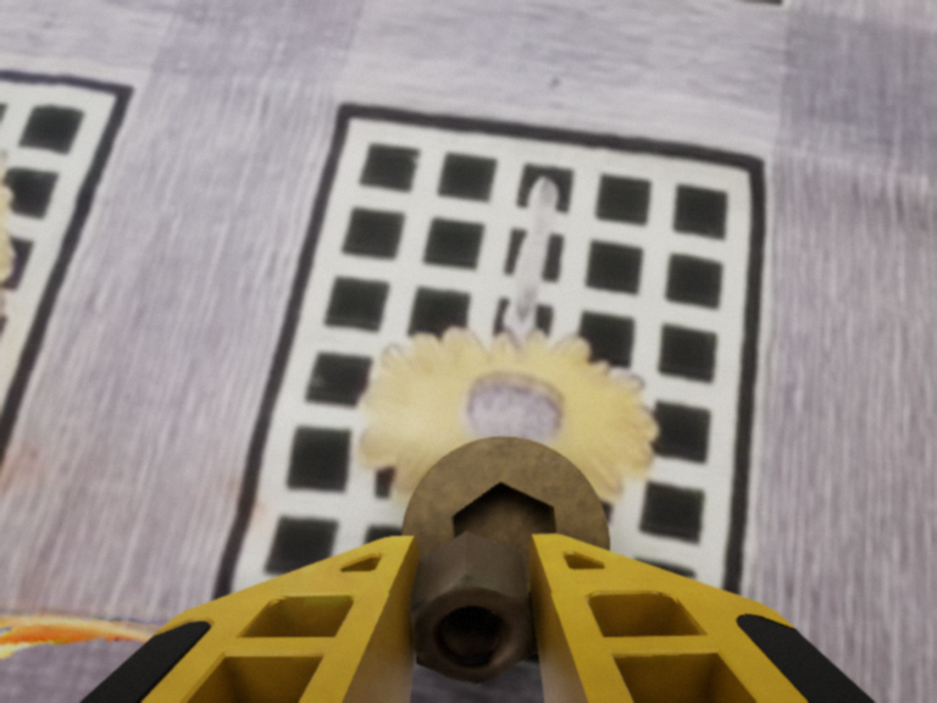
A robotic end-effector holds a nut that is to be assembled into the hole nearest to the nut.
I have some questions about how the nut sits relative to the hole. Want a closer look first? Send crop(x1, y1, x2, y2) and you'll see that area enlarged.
crop(320, 373, 650, 703)
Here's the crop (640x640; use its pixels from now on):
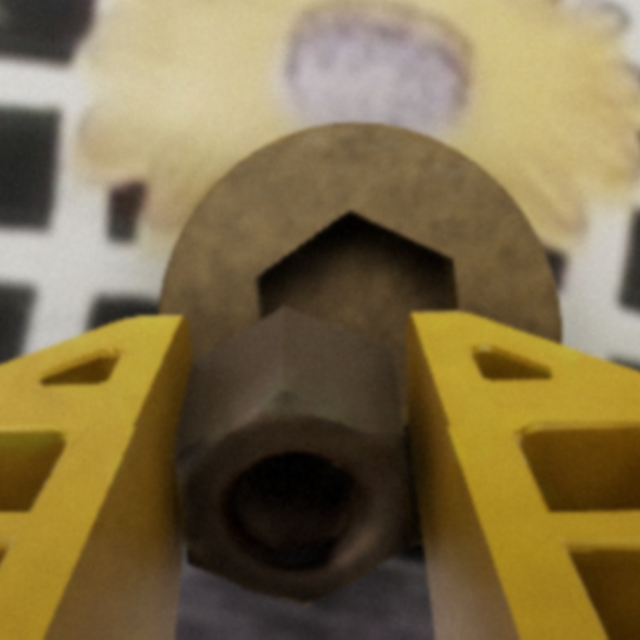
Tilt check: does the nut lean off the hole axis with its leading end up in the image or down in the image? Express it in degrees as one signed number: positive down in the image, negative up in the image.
-29
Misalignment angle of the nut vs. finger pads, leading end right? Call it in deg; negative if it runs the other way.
-1
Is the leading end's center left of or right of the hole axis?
Left
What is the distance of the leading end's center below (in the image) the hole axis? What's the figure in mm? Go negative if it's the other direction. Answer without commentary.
5.9
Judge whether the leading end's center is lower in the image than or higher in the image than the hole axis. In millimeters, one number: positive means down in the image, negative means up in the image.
5.9
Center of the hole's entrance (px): (359, 327)
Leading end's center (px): (294, 402)
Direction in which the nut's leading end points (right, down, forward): [0.01, -0.26, 0.97]
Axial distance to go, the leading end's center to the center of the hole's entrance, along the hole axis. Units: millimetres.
Unclear from nearly end-on: probably 0 to 9 mm. A look from the side would settle it.
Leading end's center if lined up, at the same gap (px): (362, 333)
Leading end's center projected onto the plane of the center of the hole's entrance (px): (294, 393)
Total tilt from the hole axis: 29°
